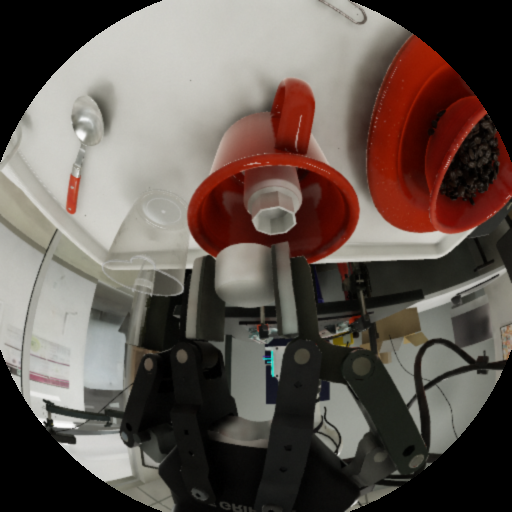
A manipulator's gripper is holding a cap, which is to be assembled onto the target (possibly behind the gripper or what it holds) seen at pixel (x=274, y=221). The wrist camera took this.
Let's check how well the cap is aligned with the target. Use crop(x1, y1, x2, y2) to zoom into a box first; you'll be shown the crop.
crop(180, 160, 330, 310)
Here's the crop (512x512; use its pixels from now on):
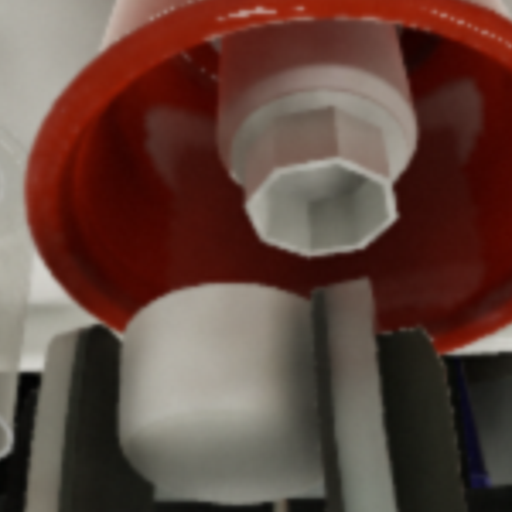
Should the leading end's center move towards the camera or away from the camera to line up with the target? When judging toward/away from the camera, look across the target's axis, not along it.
away
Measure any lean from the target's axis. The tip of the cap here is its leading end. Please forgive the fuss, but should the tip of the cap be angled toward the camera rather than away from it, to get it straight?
Yes
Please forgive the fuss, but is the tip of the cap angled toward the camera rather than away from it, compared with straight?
No
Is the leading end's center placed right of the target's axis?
no
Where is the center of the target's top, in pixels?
(321, 211)
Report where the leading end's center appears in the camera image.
(235, 359)
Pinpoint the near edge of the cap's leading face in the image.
(226, 283)
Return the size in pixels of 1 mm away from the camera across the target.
3.8
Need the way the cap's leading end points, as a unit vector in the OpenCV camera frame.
[0.01, -0.79, 0.61]
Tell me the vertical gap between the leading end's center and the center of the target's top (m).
0.0293 m
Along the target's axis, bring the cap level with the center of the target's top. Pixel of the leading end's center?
(239, 199)
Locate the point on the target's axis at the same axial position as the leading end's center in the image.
(331, 368)
